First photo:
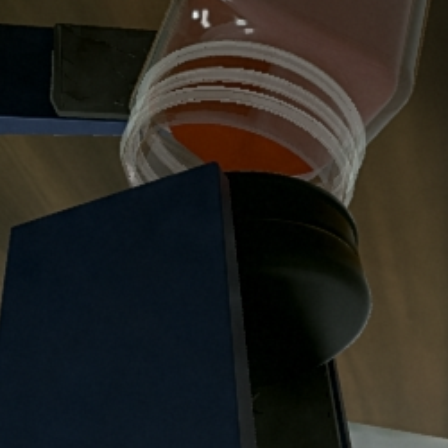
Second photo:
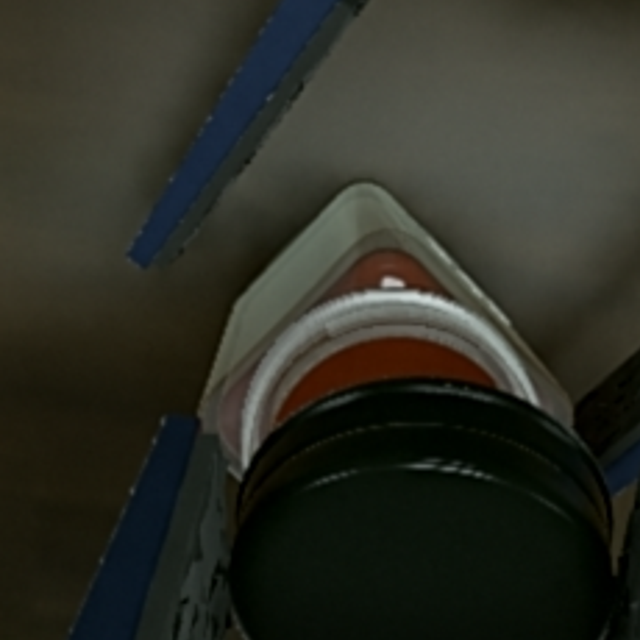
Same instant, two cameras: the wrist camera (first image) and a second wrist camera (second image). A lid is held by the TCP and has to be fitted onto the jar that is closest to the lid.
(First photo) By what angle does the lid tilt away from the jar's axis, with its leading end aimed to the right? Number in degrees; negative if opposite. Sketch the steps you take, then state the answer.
Leading end at [213, 263]
10 mm back along its center line: [223, 323]
If it were straight, that would be at [194, 323]
The difference has a component of 27.4 px to the right
At about 7.22 px/mm, that's 27.4 / 7.22 = 3.8 mm
Its rear end leans asin(3.8 / 10) = 22° that way, so its leading end points to the left
Answer: -22

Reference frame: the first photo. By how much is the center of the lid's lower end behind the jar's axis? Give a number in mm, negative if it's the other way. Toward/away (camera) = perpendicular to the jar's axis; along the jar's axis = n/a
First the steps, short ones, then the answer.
The first photo: leading end at [213, 263], jar at [227, 194]
The second photo: leading end at [422, 526], jar at [396, 466]
Let g be the gap along the axis, d the offset away from the first photo's camera, and s the offset to the right in the first photo
s ≈ 1.1 mm
In the first photo it looks 10.1 mm out along the axis: 0.83 g + 0.56 d = 10.1
In the second photo it looks 7.1 mm out along the axis: 0.3 g - 0.68 d + 0.67 s = 7.1
Solving: g = 14.2 mm, d = -3.1 mm
Answer: -3.1

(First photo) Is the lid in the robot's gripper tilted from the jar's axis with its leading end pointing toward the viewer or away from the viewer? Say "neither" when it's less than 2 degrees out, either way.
away

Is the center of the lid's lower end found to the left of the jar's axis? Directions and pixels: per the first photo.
no
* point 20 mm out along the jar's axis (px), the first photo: [192, 303]
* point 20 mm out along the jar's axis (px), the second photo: [408, 522]
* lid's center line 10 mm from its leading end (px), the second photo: [418, 591]
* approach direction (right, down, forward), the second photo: [-0.03, -0.35, 0.93]
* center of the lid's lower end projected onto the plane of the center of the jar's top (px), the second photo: [412, 486]
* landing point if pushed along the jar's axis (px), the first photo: [237, 186]
